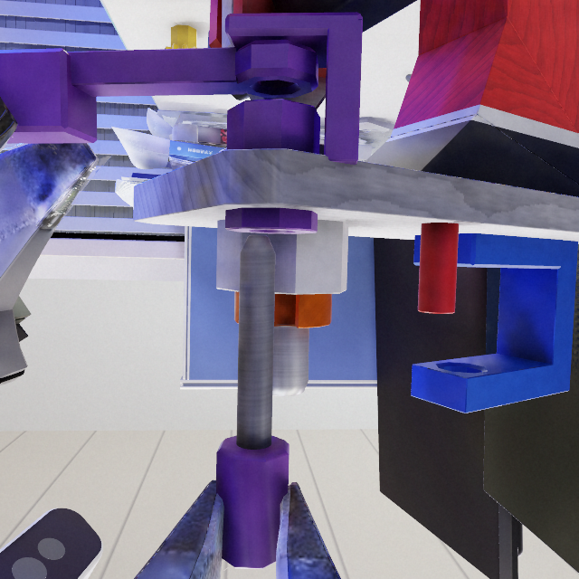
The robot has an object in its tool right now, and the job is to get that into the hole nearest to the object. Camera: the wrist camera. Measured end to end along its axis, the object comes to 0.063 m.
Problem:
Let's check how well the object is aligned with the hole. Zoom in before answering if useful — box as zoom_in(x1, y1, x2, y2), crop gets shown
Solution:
zoom_in(190, 180, 390, 380)
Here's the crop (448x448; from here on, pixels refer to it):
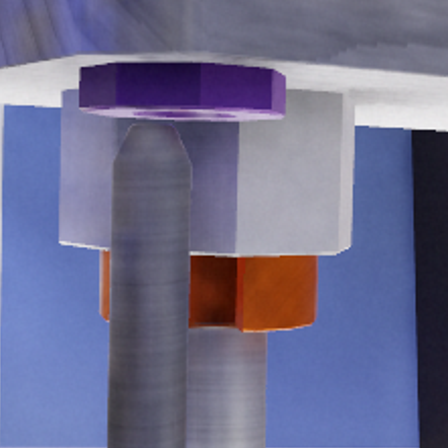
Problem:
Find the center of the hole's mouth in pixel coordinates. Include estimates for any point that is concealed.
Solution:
(183, 114)
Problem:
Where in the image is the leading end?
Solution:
(152, 124)
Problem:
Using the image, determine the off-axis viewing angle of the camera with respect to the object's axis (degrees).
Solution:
86.1°
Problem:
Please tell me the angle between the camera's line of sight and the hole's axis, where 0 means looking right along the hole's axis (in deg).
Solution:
86.8°
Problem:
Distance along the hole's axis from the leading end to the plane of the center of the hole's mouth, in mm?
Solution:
1 mm
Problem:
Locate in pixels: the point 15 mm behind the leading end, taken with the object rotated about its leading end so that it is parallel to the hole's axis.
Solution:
(149, 294)
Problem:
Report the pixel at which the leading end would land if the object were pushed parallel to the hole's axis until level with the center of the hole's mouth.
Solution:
(153, 109)
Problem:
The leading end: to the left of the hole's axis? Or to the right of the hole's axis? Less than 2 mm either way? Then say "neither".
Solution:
Left
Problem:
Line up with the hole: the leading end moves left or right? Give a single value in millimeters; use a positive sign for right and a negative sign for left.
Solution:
3
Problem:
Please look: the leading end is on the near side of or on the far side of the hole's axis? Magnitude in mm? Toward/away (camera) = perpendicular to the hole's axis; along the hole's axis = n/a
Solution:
Can't tell exactly from this view: probably between 15 mm to the near side and 1 mm to the near side. A closer look or another angle would help.
